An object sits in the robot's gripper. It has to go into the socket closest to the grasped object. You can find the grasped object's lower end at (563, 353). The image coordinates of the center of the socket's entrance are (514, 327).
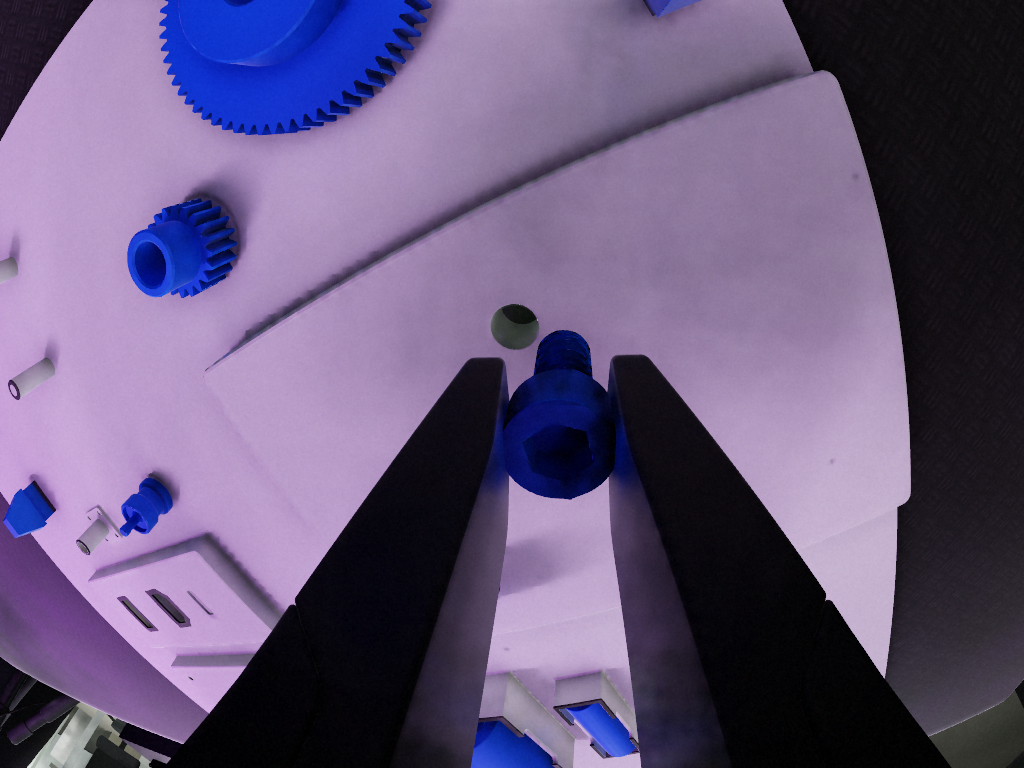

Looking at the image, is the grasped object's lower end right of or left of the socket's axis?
right
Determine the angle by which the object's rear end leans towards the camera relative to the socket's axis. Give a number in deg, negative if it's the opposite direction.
1
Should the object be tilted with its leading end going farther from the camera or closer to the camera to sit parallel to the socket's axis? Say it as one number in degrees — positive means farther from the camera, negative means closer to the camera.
-1
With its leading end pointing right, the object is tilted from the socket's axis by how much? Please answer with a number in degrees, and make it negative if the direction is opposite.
0
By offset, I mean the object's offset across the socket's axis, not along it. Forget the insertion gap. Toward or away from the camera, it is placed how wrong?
Too much toward the camera
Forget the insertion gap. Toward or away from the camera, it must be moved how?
Away from the camera
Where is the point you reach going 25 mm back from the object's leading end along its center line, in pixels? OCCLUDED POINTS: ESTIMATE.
(556, 440)
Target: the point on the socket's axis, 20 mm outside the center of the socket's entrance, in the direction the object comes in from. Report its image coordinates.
(500, 373)
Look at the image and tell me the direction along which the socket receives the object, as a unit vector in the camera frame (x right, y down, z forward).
[0.11, -0.45, 0.89]
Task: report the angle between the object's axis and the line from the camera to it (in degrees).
23°
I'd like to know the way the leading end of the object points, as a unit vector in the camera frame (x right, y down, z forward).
[0.12, -0.44, 0.89]
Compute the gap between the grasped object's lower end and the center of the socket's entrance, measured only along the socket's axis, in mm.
17 mm
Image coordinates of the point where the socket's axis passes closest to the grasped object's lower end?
(502, 365)
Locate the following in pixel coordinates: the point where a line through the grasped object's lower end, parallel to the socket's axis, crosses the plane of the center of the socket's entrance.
(565, 317)
